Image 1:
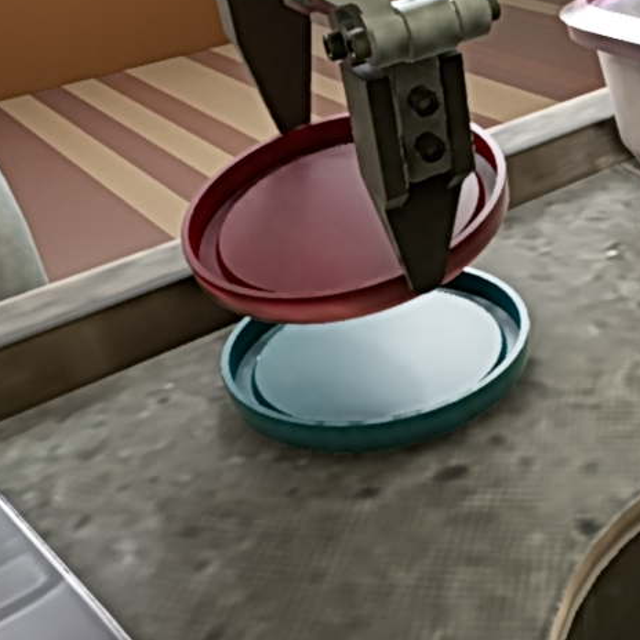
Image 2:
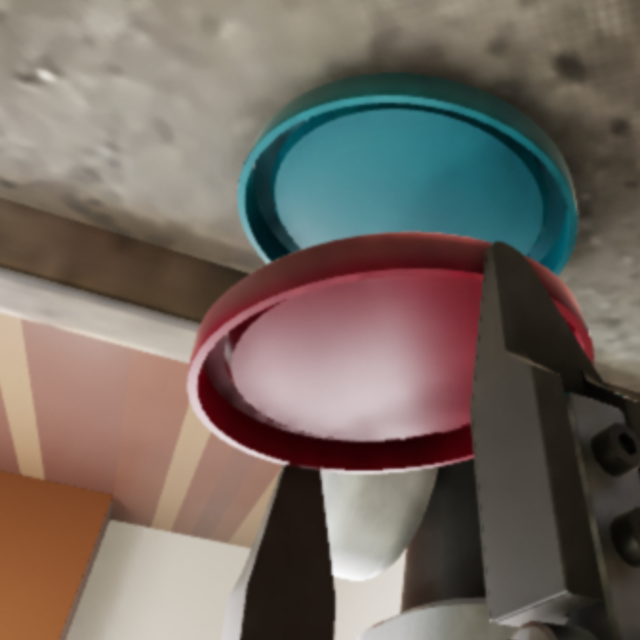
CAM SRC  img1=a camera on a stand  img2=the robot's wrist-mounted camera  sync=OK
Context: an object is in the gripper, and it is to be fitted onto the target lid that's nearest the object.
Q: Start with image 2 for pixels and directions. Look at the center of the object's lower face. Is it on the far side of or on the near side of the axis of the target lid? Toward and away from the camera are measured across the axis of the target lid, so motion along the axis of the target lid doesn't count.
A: far side
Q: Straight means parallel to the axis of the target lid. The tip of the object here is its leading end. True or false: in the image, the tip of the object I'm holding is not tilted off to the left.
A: False
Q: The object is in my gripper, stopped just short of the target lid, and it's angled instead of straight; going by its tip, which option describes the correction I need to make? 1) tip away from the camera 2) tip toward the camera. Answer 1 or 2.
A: 2
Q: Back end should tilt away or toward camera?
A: away
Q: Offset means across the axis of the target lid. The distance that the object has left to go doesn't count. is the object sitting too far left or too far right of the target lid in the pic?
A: too far right
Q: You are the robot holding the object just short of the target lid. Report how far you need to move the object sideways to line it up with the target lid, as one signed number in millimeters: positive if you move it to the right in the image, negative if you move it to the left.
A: -0.9 mm
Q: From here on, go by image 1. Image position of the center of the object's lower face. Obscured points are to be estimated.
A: (352, 220)
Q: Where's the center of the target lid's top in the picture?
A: (377, 332)
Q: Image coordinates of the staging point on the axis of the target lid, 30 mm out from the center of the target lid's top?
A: (361, 232)
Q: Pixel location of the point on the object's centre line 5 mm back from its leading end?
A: (347, 204)
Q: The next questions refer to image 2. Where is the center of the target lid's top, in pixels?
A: (405, 233)
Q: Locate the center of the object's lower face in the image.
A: (392, 356)
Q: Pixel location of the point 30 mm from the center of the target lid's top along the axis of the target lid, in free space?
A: (390, 338)
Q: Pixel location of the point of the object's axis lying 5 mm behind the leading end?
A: (393, 377)
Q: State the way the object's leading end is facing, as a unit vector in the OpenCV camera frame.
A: [-0.09, -0.78, 0.62]
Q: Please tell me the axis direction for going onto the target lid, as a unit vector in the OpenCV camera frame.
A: [0.10, -0.79, 0.61]
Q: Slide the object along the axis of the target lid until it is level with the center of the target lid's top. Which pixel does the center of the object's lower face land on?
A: (408, 237)
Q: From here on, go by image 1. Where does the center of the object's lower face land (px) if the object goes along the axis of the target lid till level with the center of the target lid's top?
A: (370, 333)
